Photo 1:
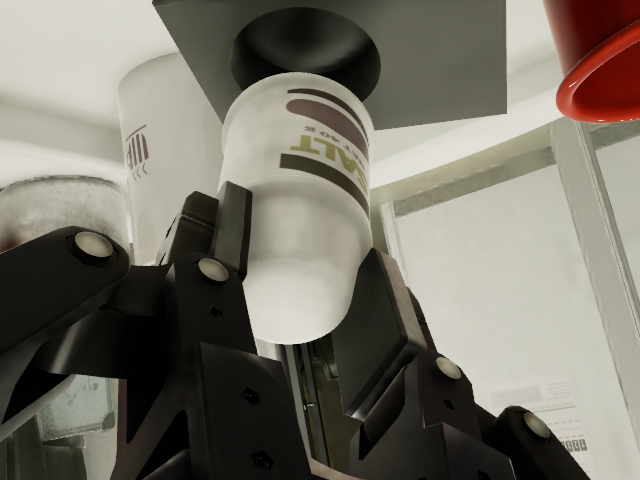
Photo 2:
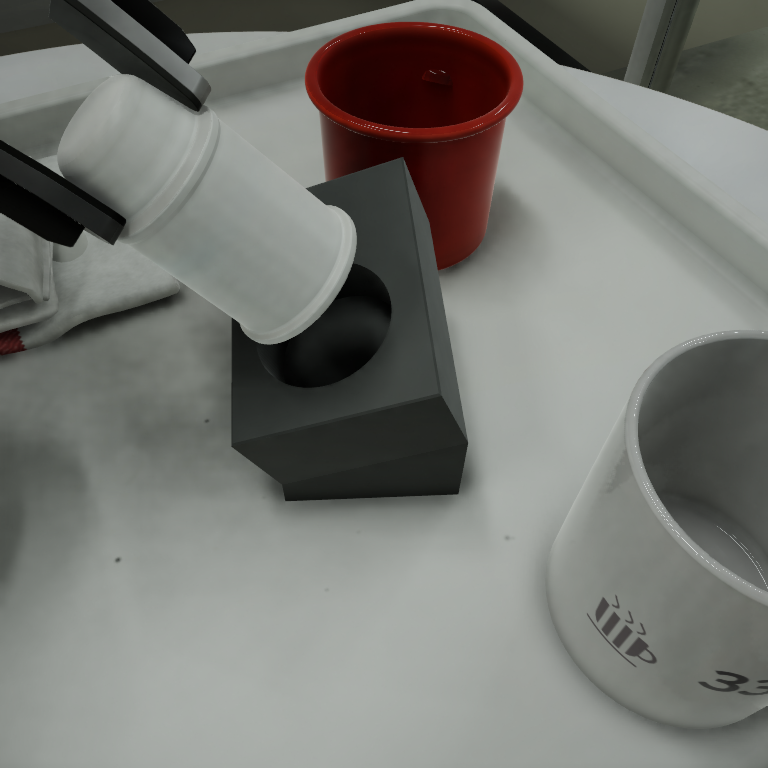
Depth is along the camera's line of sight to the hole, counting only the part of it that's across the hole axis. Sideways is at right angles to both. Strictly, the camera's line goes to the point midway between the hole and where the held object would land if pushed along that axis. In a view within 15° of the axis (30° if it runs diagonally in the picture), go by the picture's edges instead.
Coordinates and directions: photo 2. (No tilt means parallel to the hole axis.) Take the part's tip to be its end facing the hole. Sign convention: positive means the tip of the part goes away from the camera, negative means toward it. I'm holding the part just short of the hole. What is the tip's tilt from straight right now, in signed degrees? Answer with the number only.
-15

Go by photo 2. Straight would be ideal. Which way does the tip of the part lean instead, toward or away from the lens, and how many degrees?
Toward the lens, 15°

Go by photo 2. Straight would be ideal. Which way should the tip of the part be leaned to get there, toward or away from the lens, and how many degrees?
Away from the lens, 15°

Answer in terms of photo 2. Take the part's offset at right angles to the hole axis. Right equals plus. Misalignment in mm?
2 mm

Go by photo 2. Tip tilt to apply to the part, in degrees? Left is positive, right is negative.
+15°

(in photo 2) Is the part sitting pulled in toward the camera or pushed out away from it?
Pulled in toward the camera, 3 mm.

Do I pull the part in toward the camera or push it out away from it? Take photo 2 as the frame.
Push it out away from the camera, 3 mm.
